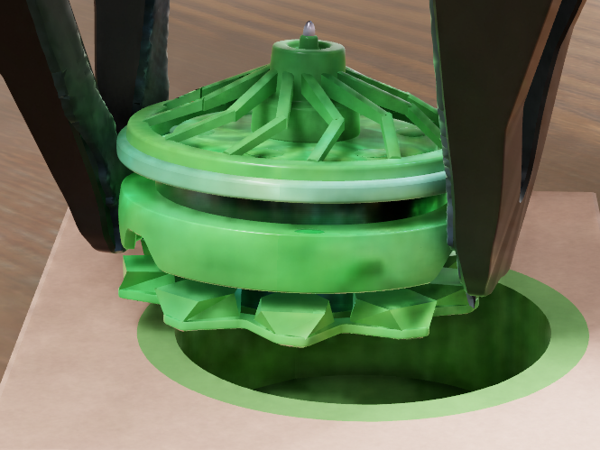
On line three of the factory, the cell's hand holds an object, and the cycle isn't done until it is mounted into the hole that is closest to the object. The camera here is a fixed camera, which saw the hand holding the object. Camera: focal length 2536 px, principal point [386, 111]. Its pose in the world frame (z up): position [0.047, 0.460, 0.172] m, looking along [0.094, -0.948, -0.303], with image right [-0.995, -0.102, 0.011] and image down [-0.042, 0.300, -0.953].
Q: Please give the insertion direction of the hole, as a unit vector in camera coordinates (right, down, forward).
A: [-0.01, 0.95, 0.30]
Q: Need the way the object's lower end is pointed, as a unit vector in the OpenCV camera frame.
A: [-0.04, 0.98, 0.21]
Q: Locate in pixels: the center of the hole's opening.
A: [362, 326]
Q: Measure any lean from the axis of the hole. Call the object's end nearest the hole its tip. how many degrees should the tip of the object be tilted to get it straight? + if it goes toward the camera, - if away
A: -6°
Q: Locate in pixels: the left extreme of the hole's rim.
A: [172, 325]
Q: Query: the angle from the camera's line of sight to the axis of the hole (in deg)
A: 68
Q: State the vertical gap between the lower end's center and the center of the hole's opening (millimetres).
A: 3.7
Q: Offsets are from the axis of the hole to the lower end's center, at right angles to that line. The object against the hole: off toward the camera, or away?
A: away
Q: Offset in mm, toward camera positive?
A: -2.4 mm
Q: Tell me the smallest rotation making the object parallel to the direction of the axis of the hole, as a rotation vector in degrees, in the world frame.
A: [-6, 1, 0]
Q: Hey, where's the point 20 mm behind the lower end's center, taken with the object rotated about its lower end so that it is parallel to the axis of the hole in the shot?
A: [299, 158]
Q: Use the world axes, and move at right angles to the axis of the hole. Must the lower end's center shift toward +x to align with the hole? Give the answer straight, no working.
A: no
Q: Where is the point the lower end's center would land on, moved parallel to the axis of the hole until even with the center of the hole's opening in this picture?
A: [298, 319]
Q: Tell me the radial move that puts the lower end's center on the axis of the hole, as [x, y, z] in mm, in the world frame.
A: [-9.1, 1.3, 0.0]
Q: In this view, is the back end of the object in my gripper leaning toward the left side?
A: No
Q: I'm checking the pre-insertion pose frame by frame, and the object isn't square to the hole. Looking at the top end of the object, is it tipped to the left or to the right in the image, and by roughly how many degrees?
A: To the right, about 2°
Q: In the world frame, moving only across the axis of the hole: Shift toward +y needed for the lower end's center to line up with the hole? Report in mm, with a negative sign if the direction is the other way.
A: 1.3
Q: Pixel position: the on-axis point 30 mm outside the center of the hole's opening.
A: [364, 120]
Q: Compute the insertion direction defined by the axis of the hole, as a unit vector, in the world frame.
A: [0.00, 0.00, -1.00]
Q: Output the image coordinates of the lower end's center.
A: [298, 294]
